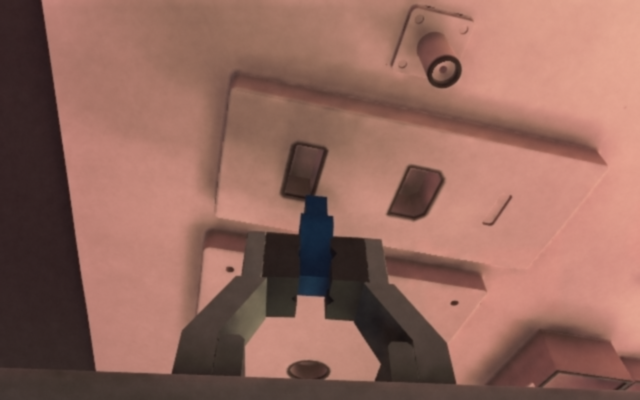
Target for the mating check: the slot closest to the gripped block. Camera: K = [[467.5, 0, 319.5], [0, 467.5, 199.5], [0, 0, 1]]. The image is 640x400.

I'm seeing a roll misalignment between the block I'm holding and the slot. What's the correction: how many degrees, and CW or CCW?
7.5° CW

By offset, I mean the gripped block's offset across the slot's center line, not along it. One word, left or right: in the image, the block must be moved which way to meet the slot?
left

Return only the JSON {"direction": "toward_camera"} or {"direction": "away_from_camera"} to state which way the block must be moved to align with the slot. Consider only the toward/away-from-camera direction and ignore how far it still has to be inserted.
{"direction": "toward_camera"}

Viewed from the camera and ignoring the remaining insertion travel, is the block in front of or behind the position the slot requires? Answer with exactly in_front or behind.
behind

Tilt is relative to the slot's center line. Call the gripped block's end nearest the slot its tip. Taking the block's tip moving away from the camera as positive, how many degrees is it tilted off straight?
-4.6°
